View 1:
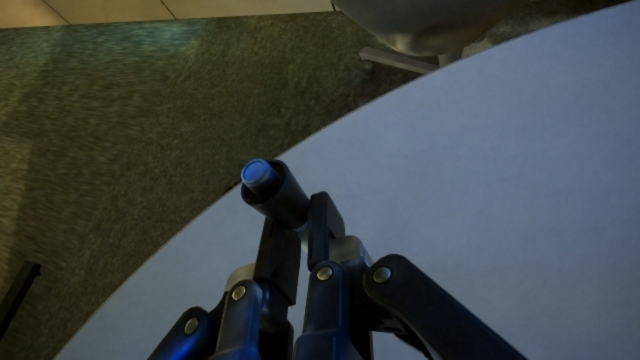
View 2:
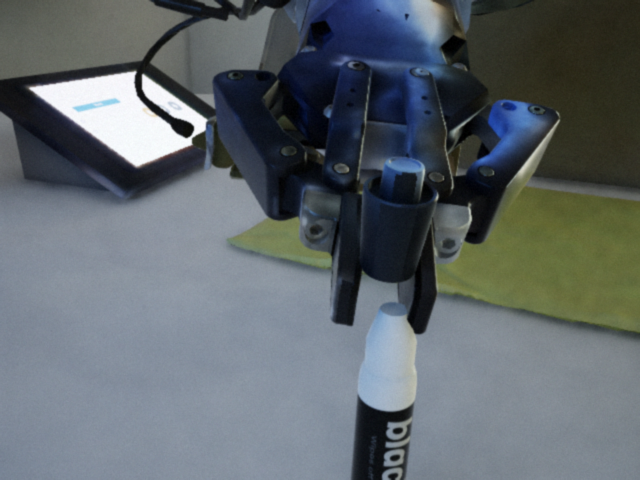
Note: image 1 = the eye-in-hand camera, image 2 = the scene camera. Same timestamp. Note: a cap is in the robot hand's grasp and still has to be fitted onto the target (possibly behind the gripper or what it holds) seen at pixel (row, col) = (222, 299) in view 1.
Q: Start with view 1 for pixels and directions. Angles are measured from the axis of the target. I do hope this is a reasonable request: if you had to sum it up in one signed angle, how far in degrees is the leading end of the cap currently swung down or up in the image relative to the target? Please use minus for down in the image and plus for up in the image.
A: -8°
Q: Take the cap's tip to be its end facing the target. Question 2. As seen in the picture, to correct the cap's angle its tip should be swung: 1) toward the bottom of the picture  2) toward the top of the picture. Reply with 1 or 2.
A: 2
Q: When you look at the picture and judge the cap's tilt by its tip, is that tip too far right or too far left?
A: The tip is too far right.
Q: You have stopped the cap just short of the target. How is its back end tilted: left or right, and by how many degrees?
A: Left, 4°
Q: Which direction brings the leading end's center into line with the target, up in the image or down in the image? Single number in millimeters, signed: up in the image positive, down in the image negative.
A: 0.4
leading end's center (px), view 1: (294, 212)
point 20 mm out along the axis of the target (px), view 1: (279, 205)
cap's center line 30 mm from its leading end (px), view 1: (254, 171)
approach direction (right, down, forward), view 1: [0.32, 0.42, 0.85]
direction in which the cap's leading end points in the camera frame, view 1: [0.39, 0.53, 0.76]
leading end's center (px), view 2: (387, 267)
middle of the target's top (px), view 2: (394, 309)
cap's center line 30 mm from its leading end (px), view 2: (404, 165)
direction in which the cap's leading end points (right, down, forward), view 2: [-0.08, 0.85, 0.51]
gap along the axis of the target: 12.5 mm
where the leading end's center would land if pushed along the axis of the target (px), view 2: (383, 307)
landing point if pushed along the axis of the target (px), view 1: (306, 222)
